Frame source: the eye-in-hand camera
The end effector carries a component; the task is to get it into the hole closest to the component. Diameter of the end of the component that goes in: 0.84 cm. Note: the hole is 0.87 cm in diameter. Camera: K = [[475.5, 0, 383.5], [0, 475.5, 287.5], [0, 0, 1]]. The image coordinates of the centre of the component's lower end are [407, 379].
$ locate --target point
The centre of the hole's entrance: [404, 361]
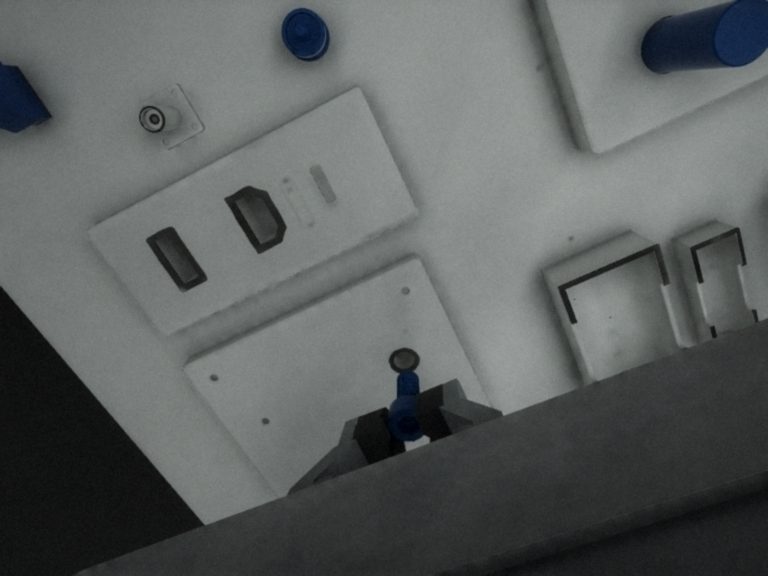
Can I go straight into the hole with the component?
No. Tilt the component's rear end 4° right and 2° away from the camera, pivoting on its leading end. Move the component 0.6 mm left and 4.8 mm away from the camera. Then guide it straight in.

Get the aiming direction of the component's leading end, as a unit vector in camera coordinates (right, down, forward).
[0.05, -0.34, 0.94]

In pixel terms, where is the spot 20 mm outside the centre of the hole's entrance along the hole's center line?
[407, 387]

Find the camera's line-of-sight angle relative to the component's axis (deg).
31

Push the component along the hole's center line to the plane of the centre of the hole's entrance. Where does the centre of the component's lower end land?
[404, 350]
